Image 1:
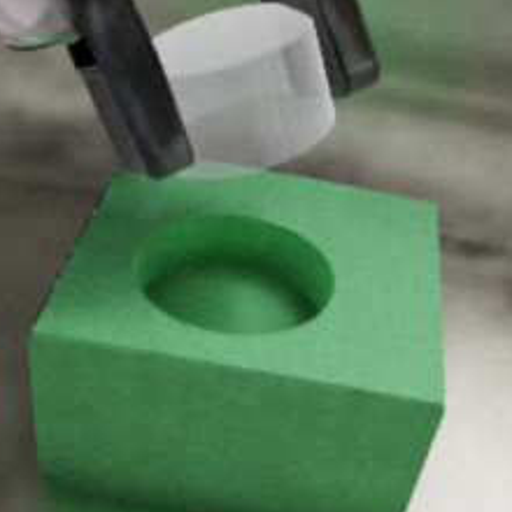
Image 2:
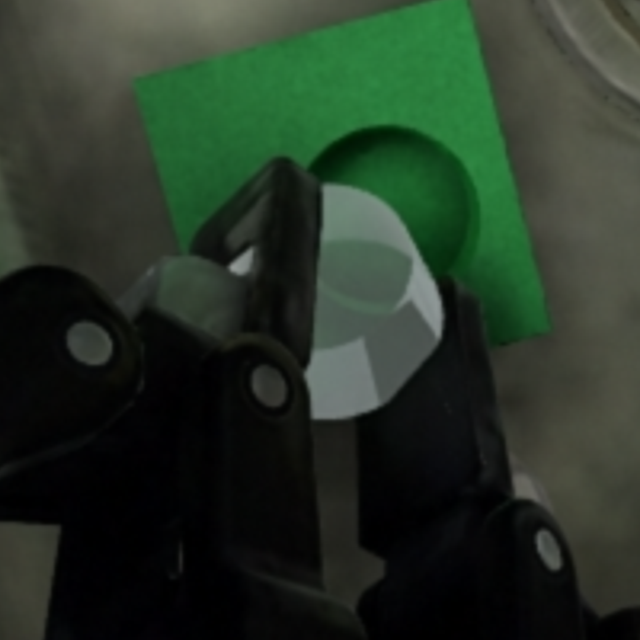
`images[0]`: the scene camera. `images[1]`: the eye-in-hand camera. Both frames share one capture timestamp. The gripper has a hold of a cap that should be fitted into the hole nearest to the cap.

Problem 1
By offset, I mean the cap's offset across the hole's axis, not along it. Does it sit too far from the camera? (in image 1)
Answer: Yes.
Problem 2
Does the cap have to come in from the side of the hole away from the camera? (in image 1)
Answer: Yes
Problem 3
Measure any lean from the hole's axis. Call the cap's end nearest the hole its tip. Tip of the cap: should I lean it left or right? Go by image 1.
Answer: Left.
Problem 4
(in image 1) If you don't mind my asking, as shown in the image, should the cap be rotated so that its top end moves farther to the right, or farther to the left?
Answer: Its top end should move 22° farther to the right.
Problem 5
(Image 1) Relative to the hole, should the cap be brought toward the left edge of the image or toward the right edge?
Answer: It should be brought toward the right edge.
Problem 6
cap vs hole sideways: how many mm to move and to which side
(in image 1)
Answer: 1 mm, right
